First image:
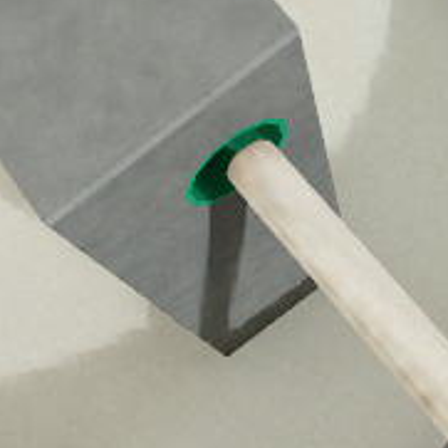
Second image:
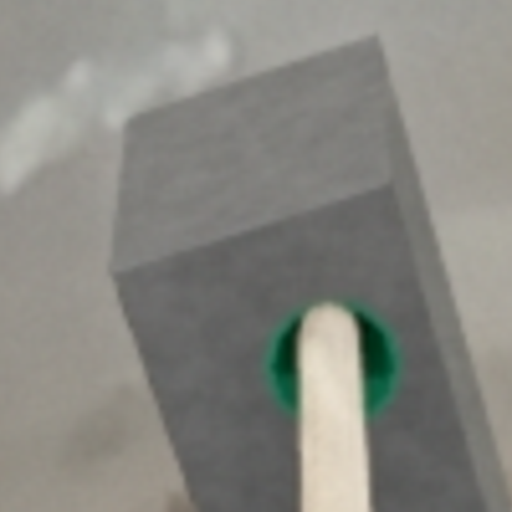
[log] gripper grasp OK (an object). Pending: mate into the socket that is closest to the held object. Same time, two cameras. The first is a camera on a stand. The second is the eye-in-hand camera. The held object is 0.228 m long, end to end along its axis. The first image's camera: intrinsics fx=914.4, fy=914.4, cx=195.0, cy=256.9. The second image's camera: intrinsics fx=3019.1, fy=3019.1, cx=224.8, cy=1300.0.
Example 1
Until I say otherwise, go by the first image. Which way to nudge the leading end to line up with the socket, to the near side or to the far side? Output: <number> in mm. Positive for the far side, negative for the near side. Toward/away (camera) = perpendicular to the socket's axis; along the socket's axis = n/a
3.8

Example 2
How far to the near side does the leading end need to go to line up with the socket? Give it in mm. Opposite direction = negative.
-3.8

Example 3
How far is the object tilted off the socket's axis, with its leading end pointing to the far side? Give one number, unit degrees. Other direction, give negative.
4.6

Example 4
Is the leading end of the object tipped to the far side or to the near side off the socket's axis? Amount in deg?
Far side, 4.6°

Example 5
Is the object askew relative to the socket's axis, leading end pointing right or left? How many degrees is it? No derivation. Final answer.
Left, 1.5°

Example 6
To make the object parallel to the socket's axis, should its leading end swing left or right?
Right
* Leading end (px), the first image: (246, 157)
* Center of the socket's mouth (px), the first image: (237, 163)
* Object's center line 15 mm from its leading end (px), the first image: (350, 277)
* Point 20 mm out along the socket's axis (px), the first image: (368, 326)
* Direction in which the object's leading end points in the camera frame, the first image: [-0.57, -0.72, 0.39]
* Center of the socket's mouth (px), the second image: (333, 366)
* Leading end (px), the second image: (328, 330)
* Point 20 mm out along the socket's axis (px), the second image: (336, 458)
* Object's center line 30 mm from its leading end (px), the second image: (331, 443)
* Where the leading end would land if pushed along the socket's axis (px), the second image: (328, 323)
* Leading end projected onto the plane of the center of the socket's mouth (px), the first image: (236, 144)

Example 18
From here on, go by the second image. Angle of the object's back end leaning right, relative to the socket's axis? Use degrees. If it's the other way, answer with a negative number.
-0.1
